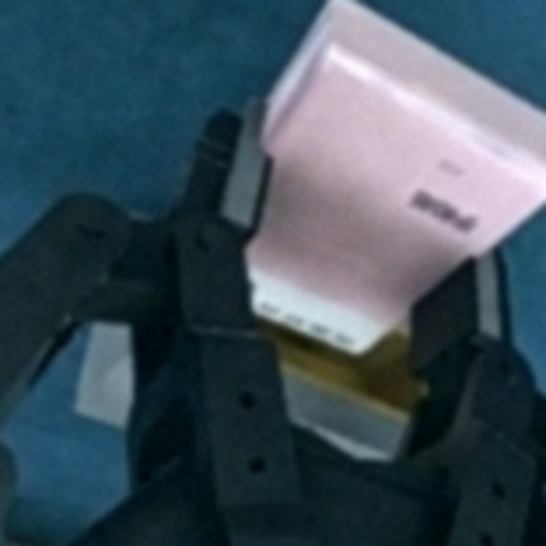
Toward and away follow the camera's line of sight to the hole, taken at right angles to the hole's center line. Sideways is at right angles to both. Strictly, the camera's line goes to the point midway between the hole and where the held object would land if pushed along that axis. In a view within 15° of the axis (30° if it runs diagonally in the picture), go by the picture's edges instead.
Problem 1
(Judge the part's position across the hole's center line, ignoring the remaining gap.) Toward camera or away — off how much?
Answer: 11 mm toward the camera.
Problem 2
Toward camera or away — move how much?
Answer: 11 mm away from the camera.
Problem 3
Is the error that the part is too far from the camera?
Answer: No
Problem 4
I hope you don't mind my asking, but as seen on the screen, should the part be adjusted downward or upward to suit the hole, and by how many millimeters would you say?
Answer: Downward, 22 mm
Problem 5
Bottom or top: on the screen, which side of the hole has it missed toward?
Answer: top
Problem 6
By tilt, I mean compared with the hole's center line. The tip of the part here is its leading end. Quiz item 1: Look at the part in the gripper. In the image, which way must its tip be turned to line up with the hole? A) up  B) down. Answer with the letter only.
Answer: A
